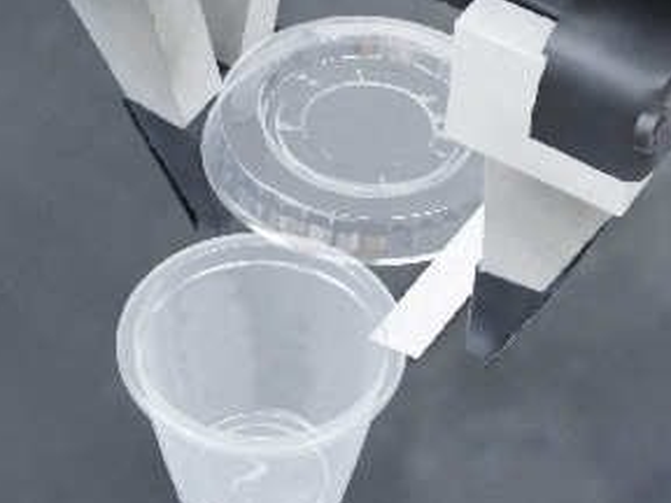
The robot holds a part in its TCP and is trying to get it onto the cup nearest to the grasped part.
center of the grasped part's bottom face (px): (366, 150)
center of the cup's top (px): (261, 336)
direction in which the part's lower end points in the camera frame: [-0.03, 0.71, 0.70]
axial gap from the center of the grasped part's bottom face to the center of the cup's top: 31.9 mm
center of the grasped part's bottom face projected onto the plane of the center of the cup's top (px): (359, 296)

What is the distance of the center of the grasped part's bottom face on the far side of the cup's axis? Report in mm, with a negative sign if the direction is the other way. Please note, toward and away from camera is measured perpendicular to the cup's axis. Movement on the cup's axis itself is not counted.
+8.4

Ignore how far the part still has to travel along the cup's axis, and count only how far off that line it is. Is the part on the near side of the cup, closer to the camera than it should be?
No

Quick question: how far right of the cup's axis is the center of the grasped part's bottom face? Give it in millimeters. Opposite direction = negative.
+14.6

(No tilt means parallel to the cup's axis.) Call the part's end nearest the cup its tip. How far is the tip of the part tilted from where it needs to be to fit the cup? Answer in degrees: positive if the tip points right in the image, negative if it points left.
-2°

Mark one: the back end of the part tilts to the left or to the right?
right

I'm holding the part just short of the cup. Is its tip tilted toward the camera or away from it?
Toward the camera.

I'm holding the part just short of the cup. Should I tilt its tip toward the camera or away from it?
Away from the camera.
